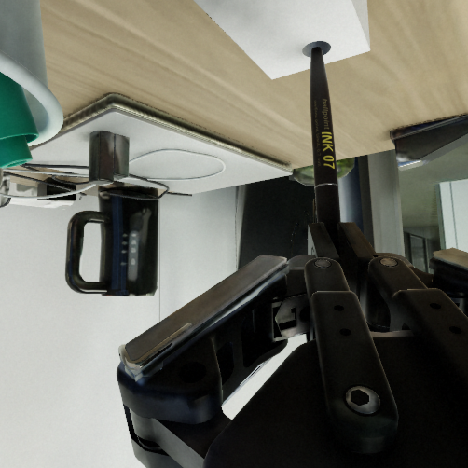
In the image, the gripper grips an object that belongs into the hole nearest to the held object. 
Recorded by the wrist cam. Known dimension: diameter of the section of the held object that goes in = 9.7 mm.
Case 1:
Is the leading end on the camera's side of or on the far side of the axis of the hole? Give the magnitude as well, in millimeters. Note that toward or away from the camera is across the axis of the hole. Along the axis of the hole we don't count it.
far side, 0.1 mm
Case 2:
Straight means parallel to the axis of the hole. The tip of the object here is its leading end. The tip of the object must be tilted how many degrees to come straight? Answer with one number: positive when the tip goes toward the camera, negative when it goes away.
+6°
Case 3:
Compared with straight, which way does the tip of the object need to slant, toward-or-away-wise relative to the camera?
Toward the camera
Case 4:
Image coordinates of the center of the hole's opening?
[316, 49]
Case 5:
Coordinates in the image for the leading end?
[316, 50]
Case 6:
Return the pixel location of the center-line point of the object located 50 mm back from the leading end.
[323, 140]
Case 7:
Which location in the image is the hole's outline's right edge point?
[331, 47]
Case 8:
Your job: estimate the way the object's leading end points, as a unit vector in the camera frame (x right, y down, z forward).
[-0.01, -0.97, 0.24]
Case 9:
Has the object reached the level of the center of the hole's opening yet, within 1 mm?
yes
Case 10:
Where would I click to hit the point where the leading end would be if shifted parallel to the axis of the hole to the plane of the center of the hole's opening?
[316, 49]
